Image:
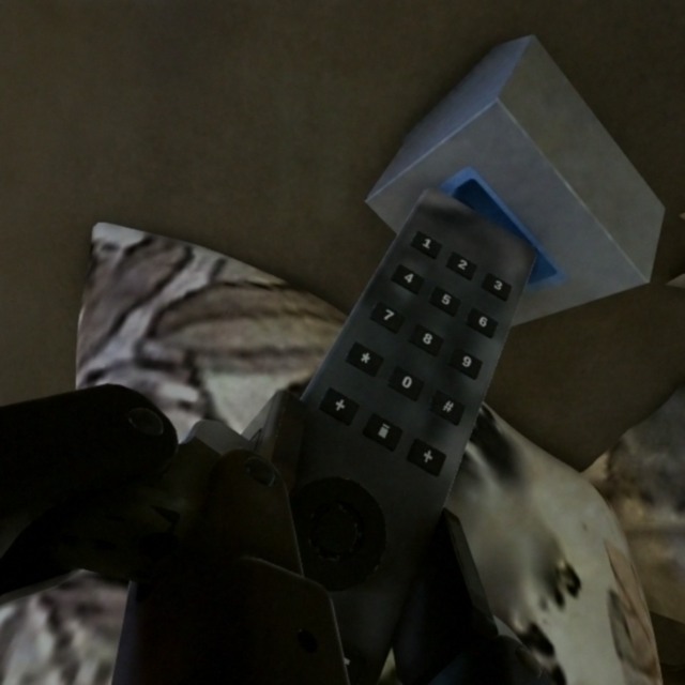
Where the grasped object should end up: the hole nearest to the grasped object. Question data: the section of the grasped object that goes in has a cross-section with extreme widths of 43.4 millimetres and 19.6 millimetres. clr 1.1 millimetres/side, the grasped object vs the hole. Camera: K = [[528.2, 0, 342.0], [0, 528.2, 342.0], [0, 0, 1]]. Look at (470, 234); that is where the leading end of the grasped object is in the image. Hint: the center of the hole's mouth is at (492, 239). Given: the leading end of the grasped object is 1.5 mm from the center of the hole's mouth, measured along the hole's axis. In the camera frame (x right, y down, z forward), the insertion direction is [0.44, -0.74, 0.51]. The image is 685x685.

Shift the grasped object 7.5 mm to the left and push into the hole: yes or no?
No. That move goes the wrong way. Roll the grasped object 19 degrees clockwise, as seen from its back end. Shift the grasped object 7.5 mm to the right. Then guide it straight in.
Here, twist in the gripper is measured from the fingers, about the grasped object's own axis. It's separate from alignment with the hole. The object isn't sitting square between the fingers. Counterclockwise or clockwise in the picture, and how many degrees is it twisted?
Counterclockwise, 11°
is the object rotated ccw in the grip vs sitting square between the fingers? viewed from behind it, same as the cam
yes
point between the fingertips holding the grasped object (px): (346, 481)
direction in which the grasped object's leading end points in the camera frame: [0.42, -0.75, 0.51]
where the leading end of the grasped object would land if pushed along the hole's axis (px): (471, 231)
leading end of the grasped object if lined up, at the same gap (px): (490, 242)
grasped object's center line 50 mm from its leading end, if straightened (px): (417, 341)
